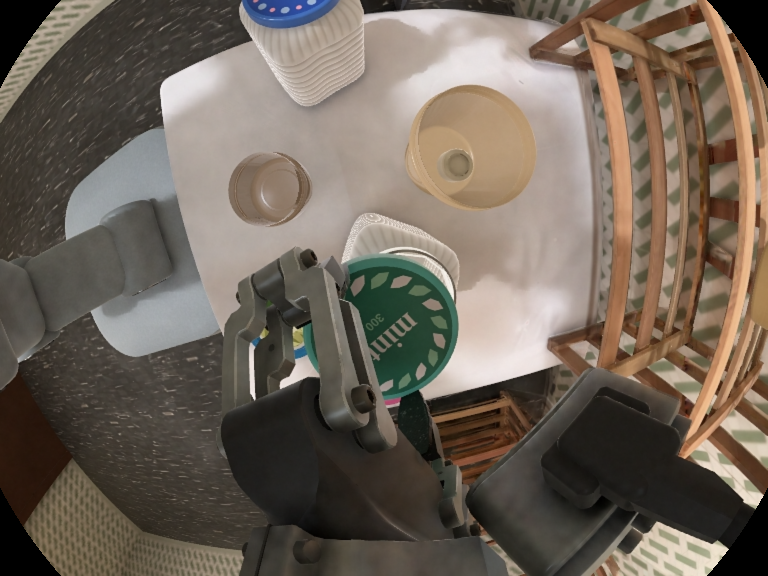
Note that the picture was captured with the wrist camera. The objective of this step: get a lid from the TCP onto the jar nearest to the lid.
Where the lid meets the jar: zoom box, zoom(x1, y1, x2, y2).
zoom(260, 120, 560, 420)
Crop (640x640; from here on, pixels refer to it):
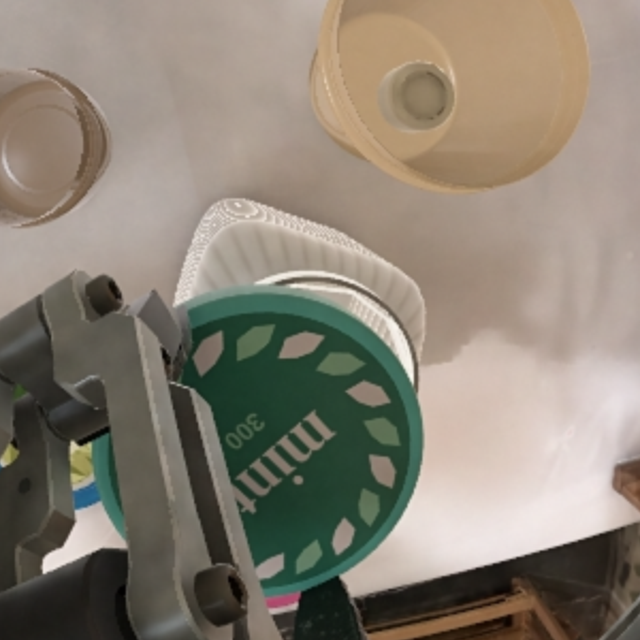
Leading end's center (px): [257, 444]
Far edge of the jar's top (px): [336, 487]
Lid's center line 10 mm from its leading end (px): [261, 459]
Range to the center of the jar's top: 23.6 cm
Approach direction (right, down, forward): [-0.08, -0.30, 0.95]
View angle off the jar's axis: 22°
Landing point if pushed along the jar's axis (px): [245, 372]
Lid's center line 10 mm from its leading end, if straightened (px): [260, 460]
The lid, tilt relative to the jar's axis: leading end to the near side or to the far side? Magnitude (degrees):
1° to the far side
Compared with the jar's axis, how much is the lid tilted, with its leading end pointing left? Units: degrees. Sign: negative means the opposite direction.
+2
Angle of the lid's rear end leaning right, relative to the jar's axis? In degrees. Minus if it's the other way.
+2
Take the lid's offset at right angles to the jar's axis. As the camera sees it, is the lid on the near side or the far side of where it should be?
the near side
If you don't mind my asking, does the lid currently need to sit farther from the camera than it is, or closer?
farther
